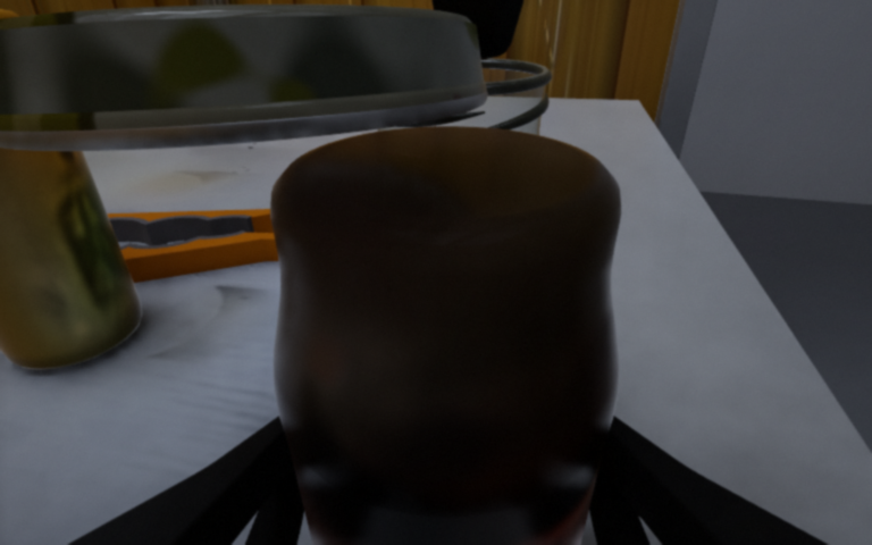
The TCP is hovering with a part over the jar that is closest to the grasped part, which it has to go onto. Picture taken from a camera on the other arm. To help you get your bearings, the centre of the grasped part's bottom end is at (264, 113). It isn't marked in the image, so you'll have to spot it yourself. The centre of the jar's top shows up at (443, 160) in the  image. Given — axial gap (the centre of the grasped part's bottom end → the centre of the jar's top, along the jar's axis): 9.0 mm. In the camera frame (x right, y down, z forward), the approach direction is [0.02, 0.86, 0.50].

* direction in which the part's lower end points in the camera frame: [0.04, 0.92, 0.40]
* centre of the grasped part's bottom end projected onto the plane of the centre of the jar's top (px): (276, 178)
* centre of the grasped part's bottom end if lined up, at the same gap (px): (443, 99)
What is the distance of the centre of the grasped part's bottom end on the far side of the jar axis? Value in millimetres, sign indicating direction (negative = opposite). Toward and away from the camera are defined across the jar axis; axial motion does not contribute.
-3
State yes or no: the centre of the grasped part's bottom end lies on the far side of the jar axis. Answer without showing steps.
no
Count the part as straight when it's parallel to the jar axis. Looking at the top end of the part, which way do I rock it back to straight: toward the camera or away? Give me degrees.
Toward the camera, 7°
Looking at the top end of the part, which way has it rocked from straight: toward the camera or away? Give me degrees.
Away from the camera, 7°
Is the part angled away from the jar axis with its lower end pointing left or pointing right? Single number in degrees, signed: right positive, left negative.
1
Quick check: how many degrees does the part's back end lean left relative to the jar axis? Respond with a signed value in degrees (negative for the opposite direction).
1
